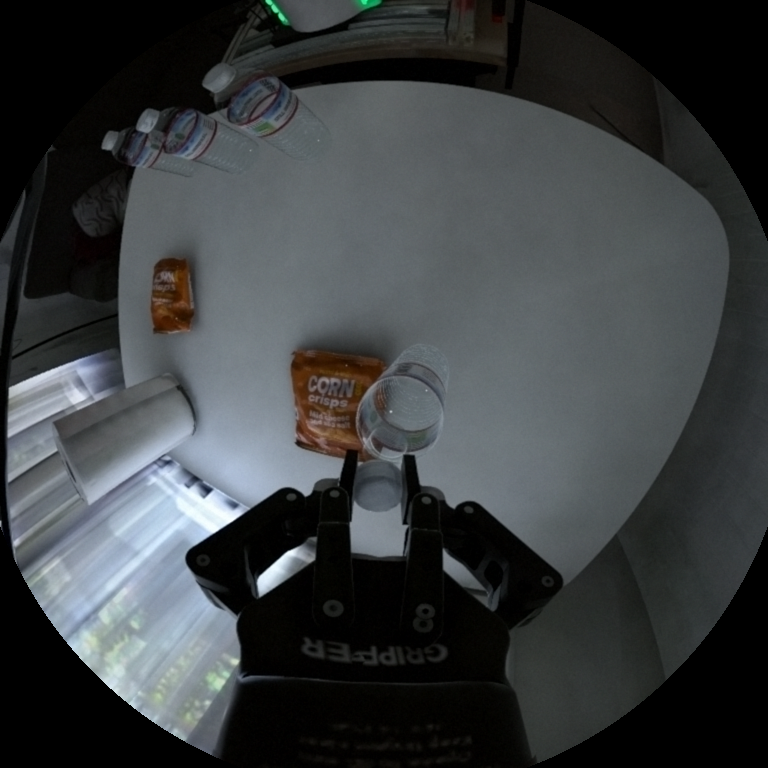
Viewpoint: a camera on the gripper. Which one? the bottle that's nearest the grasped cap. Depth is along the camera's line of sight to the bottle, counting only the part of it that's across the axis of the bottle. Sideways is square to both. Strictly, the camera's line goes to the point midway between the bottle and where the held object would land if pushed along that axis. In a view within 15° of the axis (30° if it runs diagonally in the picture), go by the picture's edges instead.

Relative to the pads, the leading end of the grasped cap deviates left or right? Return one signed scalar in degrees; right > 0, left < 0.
-1
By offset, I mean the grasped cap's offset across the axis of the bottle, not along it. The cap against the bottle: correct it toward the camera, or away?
toward the camera
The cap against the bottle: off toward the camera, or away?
away
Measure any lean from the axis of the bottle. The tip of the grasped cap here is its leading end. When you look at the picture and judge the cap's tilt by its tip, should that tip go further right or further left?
The tip should go further right.
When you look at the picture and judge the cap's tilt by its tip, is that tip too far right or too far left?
The tip is too far left.
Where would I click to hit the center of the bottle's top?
(387, 443)
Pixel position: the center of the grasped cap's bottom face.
(377, 479)
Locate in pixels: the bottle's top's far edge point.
(380, 460)
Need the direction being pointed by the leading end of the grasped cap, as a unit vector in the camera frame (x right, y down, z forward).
[-0.02, -0.33, 0.94]
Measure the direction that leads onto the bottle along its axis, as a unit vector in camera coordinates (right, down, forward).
[0.25, -0.31, 0.92]
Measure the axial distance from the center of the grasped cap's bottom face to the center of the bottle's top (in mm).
23.4 mm
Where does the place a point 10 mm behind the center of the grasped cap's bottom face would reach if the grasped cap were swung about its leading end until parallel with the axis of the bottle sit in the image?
(372, 489)
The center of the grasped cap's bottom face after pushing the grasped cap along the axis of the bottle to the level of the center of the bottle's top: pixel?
(387, 457)
